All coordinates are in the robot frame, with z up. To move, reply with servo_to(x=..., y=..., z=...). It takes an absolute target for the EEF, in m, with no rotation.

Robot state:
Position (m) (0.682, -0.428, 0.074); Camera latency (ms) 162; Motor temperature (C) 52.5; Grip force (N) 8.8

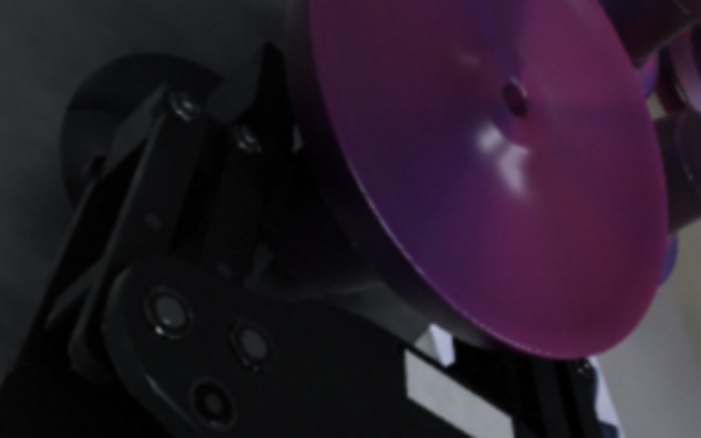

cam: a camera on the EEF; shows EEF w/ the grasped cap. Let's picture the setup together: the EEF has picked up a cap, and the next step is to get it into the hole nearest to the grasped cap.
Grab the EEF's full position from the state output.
(0.682, -0.428, 0.074)
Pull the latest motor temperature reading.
52.5 C
